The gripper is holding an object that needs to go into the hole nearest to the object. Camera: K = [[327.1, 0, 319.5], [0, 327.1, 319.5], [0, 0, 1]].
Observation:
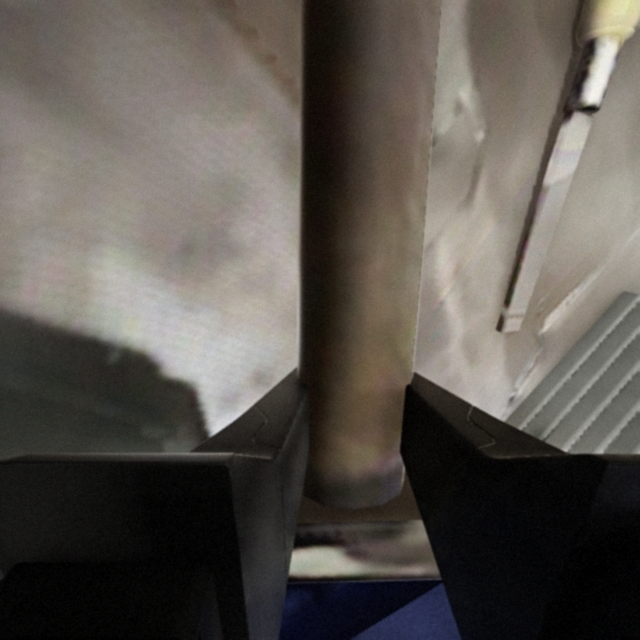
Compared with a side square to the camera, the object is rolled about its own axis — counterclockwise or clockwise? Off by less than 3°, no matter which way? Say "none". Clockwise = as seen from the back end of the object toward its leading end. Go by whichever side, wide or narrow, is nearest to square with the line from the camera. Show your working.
Across its leading end, its midline runs from (278, 547) to (452, 542)
Square to the camera, that would run from (281, 531) to (457, 559)
So it's rolled about 11° counterclockwise
Final answer: Counterclockwise
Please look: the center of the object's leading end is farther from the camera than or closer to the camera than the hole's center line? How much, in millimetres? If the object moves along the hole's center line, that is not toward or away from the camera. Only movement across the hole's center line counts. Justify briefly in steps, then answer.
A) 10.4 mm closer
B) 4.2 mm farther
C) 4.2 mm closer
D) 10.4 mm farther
Leading end at (365, 545), hole at (366, 563)
Gap along the axis ≈ 2.8 mm
Pushed straight in, it lands at (365, 550)
Its miss has a component of 12.6 px farther from the camera
Scale that way ≈ 2.97 px/mm
Offset = 12.6 / 2.97 = 4.2 mm
Final answer: B
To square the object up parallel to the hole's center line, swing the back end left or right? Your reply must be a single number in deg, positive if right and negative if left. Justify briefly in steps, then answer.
Leading end at (365, 545)
50 mm back along its center line: (371, 421)
If it were straight, that would be at (367, 422)
The difference has a component of 3.6 px right
At about 3.46 px/mm, that's 3.6 / 3.46 = 1.0 mm
Its back end leans asin(1.0 / 50) = 1° that way, so its leading end points left
Final answer: -1
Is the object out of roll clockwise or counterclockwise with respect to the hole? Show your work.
Across its leading end, its midline runs from (278, 547) to (452, 542)
Matched to the hole, that would run from (282, 584) to (433, 512)
So it's rolled about 23° clockwise
Final answer: Clockwise
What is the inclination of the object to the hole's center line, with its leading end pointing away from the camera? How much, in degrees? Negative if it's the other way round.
-1
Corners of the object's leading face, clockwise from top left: (281, 514), (439, 511), (468, 582), (273, 587)
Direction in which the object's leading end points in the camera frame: [0.01, 0.95, 0.32]
